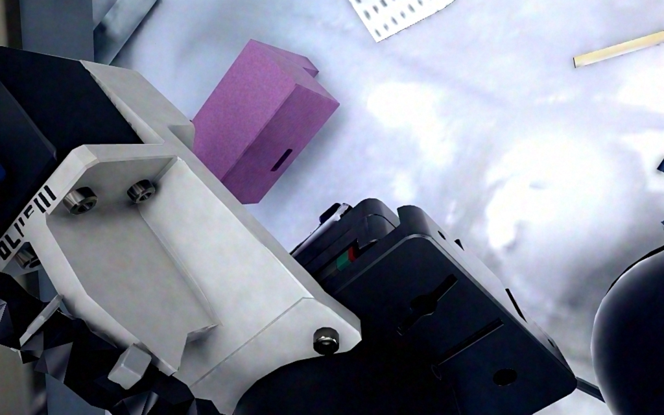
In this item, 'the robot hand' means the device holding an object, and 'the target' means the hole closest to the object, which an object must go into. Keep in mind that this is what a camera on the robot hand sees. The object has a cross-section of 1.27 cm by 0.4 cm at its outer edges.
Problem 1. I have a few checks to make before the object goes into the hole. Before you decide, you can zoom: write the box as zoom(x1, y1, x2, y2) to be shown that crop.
zoom(260, 110, 370, 220)
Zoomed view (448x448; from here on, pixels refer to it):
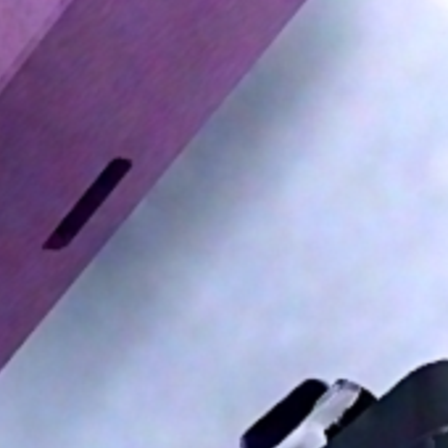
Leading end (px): [278, 406]
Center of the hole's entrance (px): [88, 204]
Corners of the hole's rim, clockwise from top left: [114, 156], [137, 160], [63, 250], [38, 249]
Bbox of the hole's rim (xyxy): [38, 156, 137, 250]
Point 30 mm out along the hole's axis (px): [258, 384]
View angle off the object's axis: 72°
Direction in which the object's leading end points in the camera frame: [-0.54, -0.78, 0.31]

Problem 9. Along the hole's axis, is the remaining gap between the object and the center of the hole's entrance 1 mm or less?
No
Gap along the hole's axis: 34.1 mm
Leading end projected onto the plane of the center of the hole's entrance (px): [82, 199]

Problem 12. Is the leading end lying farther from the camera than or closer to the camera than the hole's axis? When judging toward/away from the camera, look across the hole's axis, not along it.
Closer

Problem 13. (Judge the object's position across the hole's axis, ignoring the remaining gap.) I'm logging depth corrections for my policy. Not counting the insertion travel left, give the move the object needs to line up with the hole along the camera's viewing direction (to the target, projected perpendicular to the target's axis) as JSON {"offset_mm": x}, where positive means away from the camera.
{"offset_mm": 2.4}

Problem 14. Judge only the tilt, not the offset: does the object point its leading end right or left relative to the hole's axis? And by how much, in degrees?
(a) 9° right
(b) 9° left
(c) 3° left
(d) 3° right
a

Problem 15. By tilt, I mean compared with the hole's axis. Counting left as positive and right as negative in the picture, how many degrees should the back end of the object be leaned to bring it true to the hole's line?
-9°

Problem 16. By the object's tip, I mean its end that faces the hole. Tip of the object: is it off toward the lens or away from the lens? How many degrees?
Away from the lens, 5°

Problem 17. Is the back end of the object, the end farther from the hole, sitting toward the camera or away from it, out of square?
Toward the camera
